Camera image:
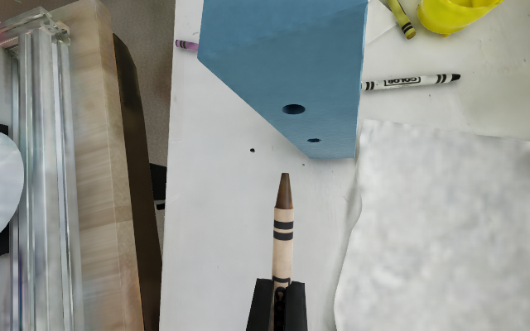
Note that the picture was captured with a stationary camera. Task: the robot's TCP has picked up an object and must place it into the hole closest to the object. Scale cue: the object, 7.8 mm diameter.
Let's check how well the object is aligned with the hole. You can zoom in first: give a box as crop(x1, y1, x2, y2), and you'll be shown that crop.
crop(190, 60, 400, 270)
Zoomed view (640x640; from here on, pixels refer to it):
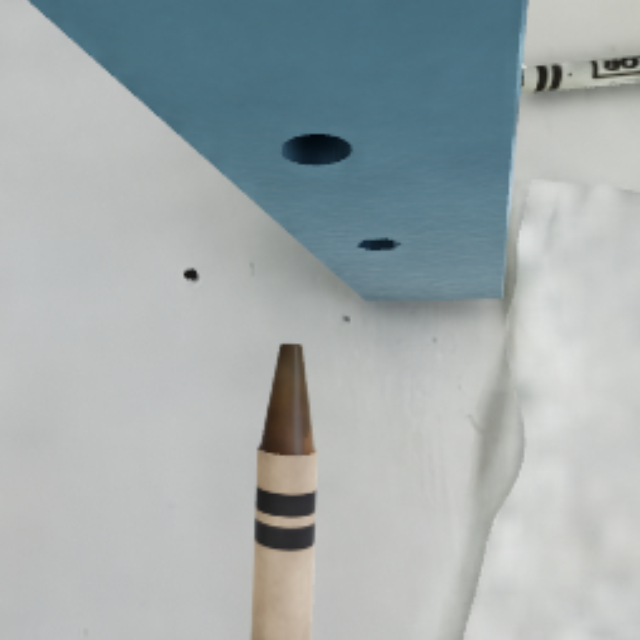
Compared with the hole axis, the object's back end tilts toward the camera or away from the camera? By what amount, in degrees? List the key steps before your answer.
Leading end at (291, 343)
30 mm back along its center line: (282, 576)
If it were straight, that would be at (281, 587)
The difference has a component of 9.2 px away from the camera
At about 2.45 px/mm, that's 9.2 / 2.45 = 3.8 mm
Its back end leans asin(3.8 / 30) = 7° that way, so its leading end points toward the camera
So: 7° away
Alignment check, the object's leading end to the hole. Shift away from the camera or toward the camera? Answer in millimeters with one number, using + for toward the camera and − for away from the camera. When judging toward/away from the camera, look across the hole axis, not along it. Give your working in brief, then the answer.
Leading end at (291, 343), hole at (315, 150)
Gap along the axis ≈ 26.1 mm
Pushed straight in, it lands at (299, 152)
Its miss has a component of 1.8 px away from the camera
Scale that way ≈ 3.22 px/mm
Offset = 1.8 / 3.22 = 0.6 mm
So: 0.6
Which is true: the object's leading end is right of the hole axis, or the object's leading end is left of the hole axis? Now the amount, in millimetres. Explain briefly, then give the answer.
Leading end at (291, 343), hole at (315, 150)
Gap along the axis ≈ 26.1 mm
Pushed straight in, it lands at (299, 152)
Its miss has a component of 16.4 px left
Scale that way ≈ 7.44 px/mm
Offset = 16.4 / 7.44 = 2.2 mm
So: 2.2 mm left
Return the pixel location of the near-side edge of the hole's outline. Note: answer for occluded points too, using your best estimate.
(316, 134)
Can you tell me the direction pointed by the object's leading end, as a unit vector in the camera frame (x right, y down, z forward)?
[0.04, -1.00, 0.01]
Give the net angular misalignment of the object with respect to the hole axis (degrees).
7
